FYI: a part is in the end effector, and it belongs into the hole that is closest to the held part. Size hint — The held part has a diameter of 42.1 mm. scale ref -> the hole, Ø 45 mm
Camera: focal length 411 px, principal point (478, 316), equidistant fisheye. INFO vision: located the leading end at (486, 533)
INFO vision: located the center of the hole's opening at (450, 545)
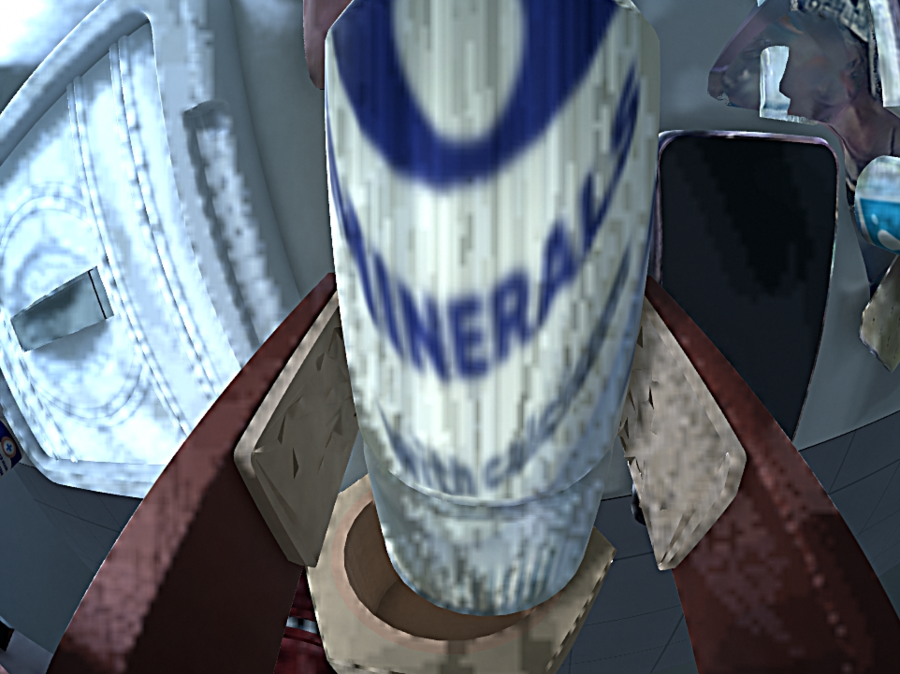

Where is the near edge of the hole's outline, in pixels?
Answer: (447, 641)

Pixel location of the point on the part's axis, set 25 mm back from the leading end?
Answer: (488, 449)

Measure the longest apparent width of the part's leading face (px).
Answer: 194

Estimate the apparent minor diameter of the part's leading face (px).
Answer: 149

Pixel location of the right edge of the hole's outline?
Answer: (557, 542)

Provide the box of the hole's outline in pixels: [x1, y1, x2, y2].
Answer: [344, 474, 558, 640]

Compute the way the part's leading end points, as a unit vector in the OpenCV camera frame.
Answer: [0.00, 0.92, 0.39]

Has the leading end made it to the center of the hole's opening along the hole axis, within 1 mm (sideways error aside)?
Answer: Yes

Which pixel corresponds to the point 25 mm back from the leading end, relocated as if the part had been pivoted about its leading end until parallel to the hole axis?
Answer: (489, 448)

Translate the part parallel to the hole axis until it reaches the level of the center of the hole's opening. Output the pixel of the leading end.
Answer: (486, 535)

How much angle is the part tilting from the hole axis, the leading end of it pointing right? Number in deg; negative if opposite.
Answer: 0.6

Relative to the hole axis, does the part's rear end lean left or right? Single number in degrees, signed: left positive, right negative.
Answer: 0.6

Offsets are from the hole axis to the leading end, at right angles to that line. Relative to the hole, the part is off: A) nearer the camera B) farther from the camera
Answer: B

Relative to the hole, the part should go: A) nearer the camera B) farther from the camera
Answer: A

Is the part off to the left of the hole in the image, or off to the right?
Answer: It's off to the right.
